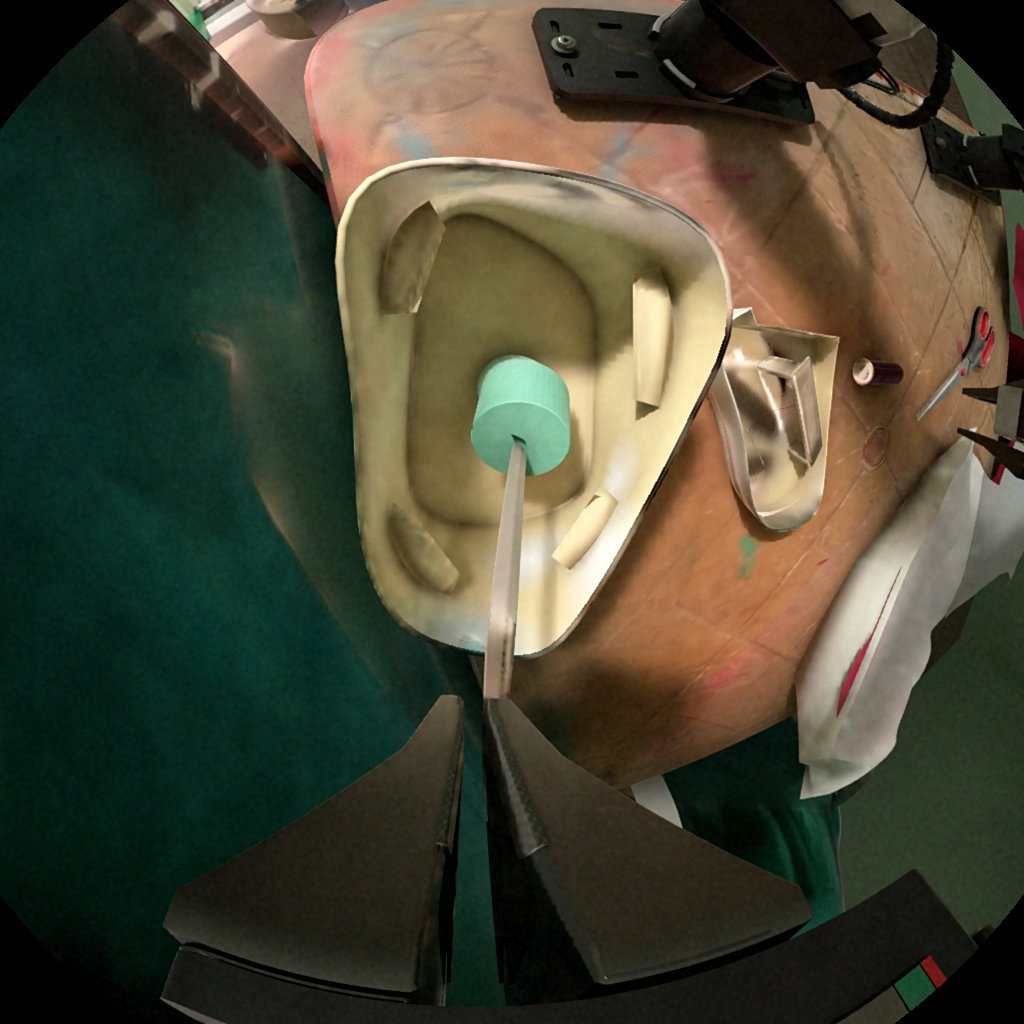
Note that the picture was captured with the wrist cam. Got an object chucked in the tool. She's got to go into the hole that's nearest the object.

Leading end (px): (520, 446)
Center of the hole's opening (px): (520, 441)
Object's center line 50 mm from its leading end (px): (514, 515)
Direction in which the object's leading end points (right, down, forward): [0.06, -0.62, 0.78]
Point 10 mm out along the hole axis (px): (518, 456)
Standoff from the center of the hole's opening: 1.2 mm
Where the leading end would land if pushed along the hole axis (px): (520, 445)
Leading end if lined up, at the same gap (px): (520, 443)
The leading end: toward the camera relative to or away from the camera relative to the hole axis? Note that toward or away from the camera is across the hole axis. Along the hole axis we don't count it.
Away
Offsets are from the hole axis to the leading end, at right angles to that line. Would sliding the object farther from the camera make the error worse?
Yes
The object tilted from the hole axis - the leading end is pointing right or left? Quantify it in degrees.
Left, 1°
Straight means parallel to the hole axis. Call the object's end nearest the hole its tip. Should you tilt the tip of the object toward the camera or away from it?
toward
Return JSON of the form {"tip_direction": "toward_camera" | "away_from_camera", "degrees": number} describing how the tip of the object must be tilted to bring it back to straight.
{"tip_direction": "toward_camera", "degrees": 12}
